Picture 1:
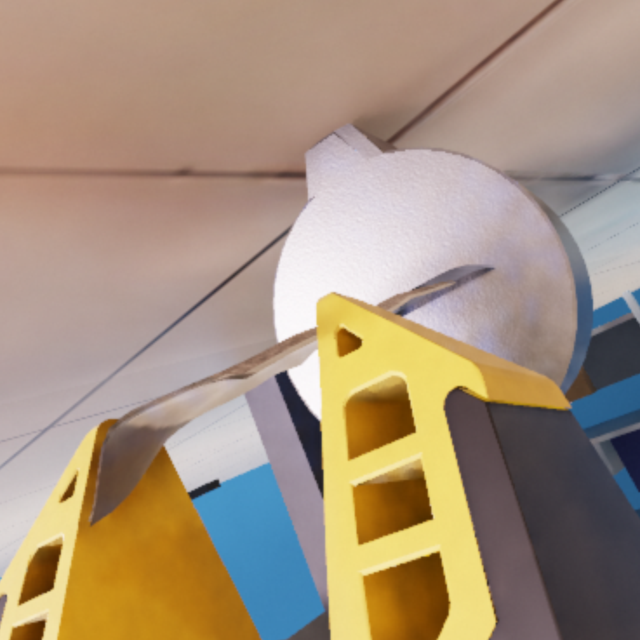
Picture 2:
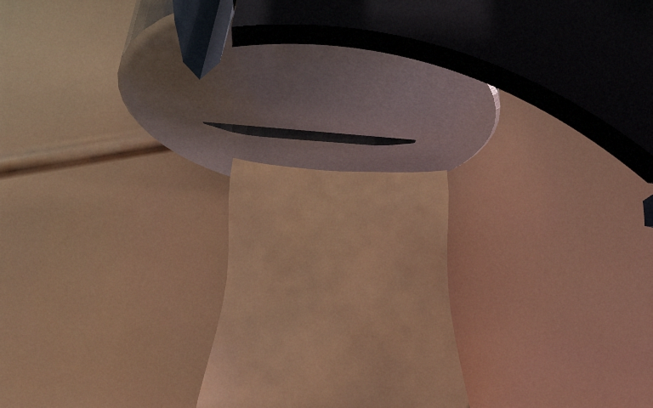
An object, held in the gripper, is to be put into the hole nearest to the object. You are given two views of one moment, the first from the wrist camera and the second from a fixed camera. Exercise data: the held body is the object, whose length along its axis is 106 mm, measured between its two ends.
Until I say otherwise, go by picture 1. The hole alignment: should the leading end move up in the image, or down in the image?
Up

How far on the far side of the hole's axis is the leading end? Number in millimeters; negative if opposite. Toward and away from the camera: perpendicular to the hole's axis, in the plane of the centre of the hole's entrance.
8.0

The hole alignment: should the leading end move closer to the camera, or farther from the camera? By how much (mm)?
Closer, 8.0 mm

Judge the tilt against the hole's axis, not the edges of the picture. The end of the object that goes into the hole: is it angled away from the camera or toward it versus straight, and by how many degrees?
Away from the camera, 3°

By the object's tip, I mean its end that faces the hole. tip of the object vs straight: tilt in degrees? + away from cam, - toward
+3°

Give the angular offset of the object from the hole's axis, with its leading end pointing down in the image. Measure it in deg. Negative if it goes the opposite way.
-8

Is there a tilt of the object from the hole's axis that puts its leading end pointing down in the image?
No

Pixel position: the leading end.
(371, 318)

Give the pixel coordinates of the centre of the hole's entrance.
(406, 303)

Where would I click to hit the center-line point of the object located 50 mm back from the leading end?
(296, 355)

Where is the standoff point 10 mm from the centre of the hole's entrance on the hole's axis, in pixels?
(393, 303)

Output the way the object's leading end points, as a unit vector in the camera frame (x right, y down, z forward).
[0.43, -0.02, 0.90]

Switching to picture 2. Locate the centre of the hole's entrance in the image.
(310, 135)

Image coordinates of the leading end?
(340, 166)

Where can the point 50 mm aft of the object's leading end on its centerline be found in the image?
(331, 365)

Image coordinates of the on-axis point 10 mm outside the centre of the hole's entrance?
(307, 169)

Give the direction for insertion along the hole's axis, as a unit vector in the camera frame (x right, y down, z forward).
[0.07, -0.95, 0.30]

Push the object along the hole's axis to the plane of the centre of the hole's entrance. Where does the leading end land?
(342, 137)

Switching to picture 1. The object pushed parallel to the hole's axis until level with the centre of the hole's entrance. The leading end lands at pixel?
(383, 317)

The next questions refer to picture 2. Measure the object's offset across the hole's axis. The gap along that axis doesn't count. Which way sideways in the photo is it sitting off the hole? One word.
right

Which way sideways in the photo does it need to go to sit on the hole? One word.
left
